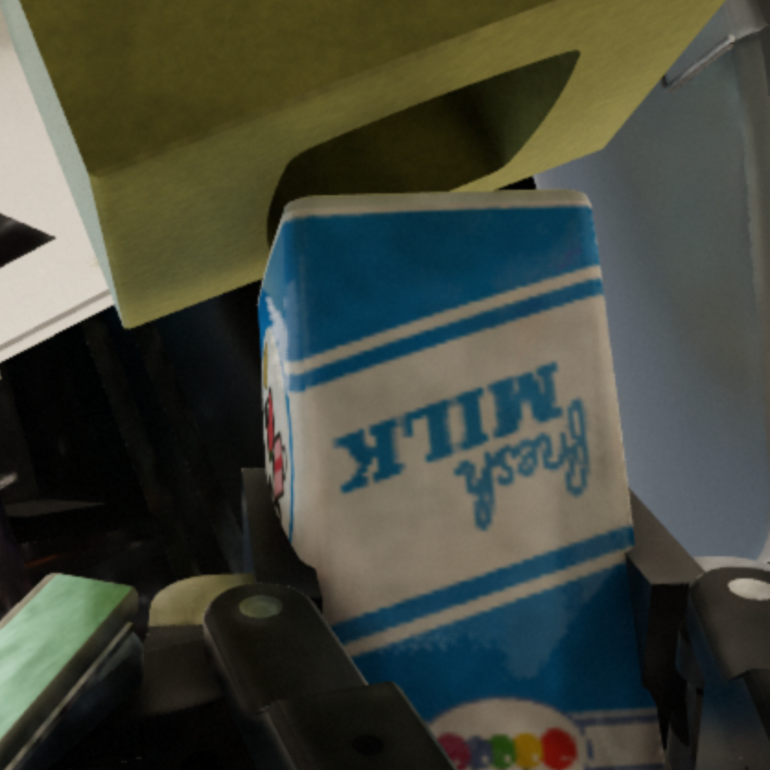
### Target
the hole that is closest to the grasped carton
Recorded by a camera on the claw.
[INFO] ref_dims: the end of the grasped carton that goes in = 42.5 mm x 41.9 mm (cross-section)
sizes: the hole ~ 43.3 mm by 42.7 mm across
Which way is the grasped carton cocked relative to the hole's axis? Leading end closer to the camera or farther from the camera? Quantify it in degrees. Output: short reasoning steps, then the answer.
If it were straight, the grasped carton would be seen about 77° from end-on
It's seen about 70° from end-on
Its tail end leans 77 - 70 = 7° closer to the camera, so its leading end points farther from the camera
Final answer: Farther, 7°

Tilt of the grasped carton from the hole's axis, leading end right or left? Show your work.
Leading end at [406, 244]
50 mm back along its center line: [440, 613]
If it were straight, that would be at [560, 587]
The difference has a component of 117.3 px left
At about 7.88 px/mm, that's 117.3 / 7.88 = 14.9 mm
Its tail end leans asin(14.9 / 50) = 17° that way, so its leading end points right
Final answer: Right

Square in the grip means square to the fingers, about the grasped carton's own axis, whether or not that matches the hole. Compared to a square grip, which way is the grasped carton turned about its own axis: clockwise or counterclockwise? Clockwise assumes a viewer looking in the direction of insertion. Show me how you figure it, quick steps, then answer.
Across its leading end, its midline runs from [268, 249] to [543, 240]
Square in the fingers, that would run from [267, 251] to [545, 238]
So it's rolled about 2° clockwise
Final answer: Clockwise

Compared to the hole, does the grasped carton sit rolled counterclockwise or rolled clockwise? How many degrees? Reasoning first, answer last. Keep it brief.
Across its leading end, its midline runs from [268, 249] to [543, 240]
Matched to the hole, that would run from [267, 251] to [545, 238]
So it's rolled about 2° clockwise
Final answer: Clockwise, 2°

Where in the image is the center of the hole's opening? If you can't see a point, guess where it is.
[410, 163]

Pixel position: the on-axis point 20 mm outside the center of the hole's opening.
[469, 292]

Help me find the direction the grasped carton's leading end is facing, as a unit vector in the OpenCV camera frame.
[-0.04, -0.97, 0.25]

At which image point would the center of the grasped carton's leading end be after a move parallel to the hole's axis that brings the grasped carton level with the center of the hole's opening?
[376, 178]

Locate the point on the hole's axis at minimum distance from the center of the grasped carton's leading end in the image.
[440, 229]
